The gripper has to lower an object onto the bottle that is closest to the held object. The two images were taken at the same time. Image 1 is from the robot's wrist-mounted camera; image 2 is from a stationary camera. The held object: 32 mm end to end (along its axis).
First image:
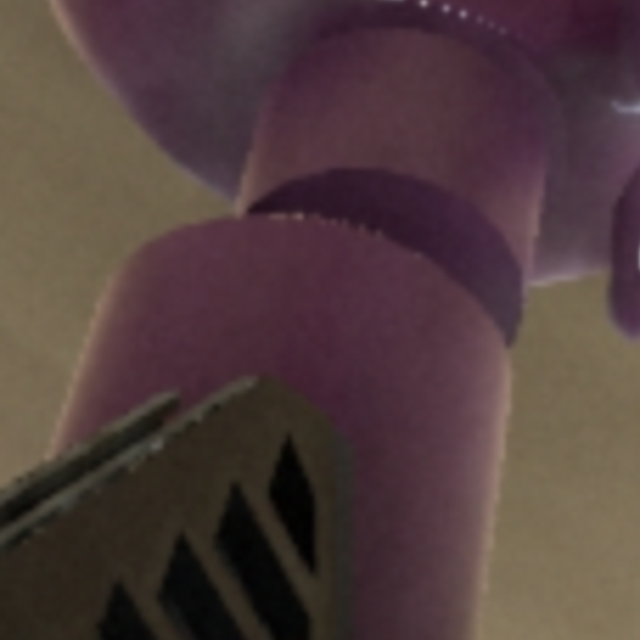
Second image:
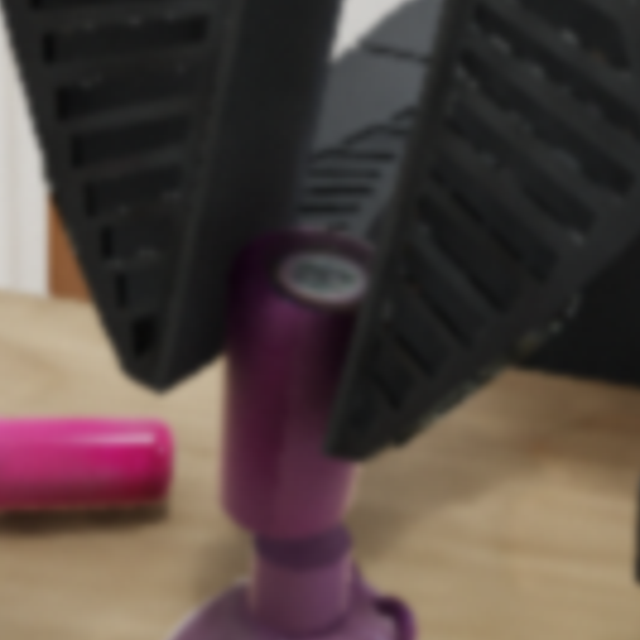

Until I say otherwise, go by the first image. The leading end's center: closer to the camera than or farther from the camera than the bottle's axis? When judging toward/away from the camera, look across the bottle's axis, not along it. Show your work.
The first image: leading end at [305, 344], bottle at [372, 288]
The second image: leading end at [284, 495], bottle at [302, 539]
Let g be the gap along the axis, d the offset away from the first image's camera, and s the offset to the right in the first image
s ≈ -2.0 mm
In the first image it looks 2.5 mm out along the axis: 0.66 g + 0.75 d + 0.01 s = 2.5
In the second image it looks 4.9 mm out along the axis: 0.8 g - 0.54 d + 0.24 s = 4.9
Solving: g = 5.6 mm, d = -1.6 mm
Final answer: Closer
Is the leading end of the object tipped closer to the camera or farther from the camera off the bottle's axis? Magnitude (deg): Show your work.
Leading end at [305, 344]
10 mm back along its center line: [255, 567]
If it were straight, that would be at [264, 538]
The difference has a component of 32.6 px farther from the camera
At about 20.82 px/mm, that's 32.6 / 20.82 = 1.6 mm
Its back end leans asin(1.6 / 10) = 9° that way, so its leading end points closer to the camera
Final answer: Closer, 9°
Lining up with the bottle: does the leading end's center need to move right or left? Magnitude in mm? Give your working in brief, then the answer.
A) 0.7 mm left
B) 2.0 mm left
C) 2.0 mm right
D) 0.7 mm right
Leading end at [305, 344], bottle at [372, 288]
Gap along the axis ≈ 5.6 mm
Pushed straight on, it lands at [327, 245]
Its miss has a component of 53.3 px left
Scale that way ≈ 26.78 px/mm
Offset = 53.3 / 26.78 = 2.0 mm
Final answer: C
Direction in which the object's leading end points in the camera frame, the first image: [0.16, -0.71, 0.68]
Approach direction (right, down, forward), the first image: [0.13, -0.60, 0.79]
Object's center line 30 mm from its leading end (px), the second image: [316, 278]
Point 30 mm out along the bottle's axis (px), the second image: [321, 309]
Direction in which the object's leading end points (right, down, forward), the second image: [-0.22, 0.84, 0.50]
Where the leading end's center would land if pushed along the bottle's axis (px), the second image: [281, 535]
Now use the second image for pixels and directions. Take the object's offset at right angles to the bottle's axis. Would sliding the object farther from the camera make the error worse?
Yes
